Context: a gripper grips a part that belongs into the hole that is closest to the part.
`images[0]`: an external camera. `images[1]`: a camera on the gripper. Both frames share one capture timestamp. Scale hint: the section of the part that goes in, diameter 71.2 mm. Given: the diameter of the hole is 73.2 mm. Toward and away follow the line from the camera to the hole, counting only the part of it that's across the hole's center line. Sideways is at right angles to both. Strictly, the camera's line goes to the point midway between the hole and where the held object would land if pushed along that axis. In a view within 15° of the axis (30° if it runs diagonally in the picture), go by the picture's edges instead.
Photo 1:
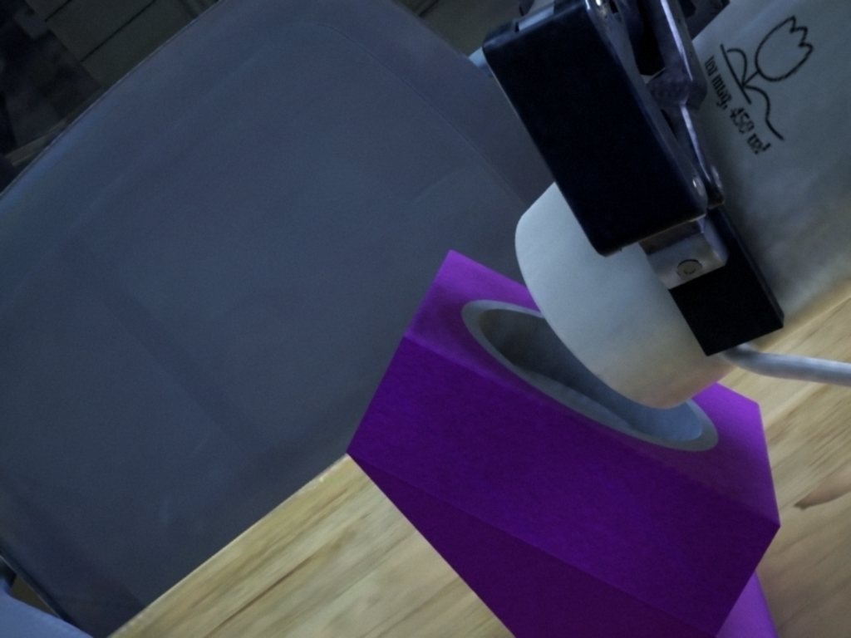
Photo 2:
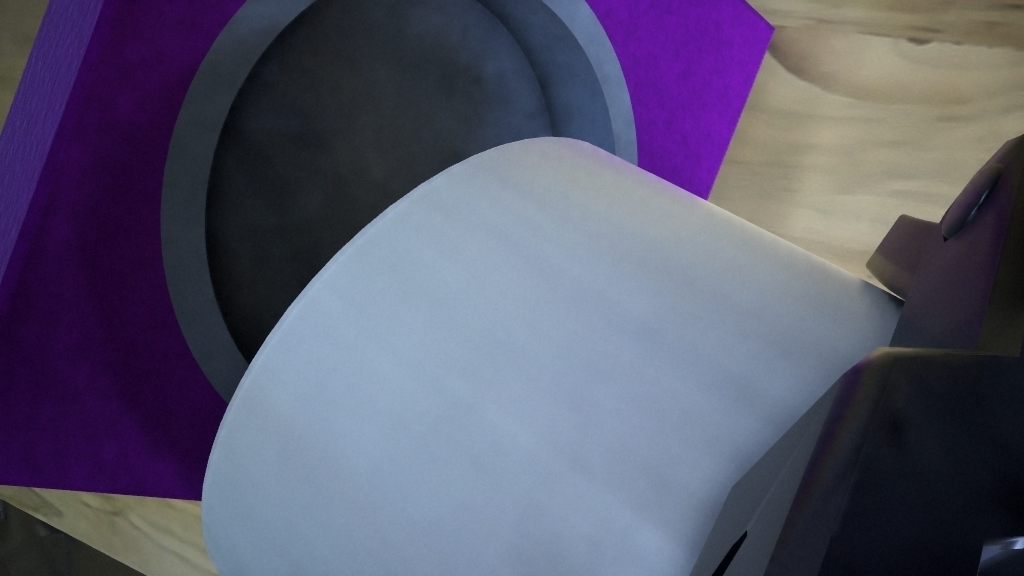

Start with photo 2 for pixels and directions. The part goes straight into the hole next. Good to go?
No. Swing the part's rear end 12 deg up in the image and 21 deg closer to the camera, pivoting on its leading end. Move the part 20 mm up in the image and 5 mm farther from the camera. Then guide it straight in.
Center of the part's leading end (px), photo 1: (601, 309)
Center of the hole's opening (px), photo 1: (590, 372)
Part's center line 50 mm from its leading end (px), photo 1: (735, 199)
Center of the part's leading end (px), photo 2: (445, 375)
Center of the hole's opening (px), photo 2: (445, 216)
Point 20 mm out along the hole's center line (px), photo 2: (525, 244)
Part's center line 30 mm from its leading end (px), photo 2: (625, 536)
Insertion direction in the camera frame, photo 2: [-0.60, -0.26, 0.75]
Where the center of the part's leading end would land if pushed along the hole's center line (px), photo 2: (361, 321)
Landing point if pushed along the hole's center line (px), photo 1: (564, 379)
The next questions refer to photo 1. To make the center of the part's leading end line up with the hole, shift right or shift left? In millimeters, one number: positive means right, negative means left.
6
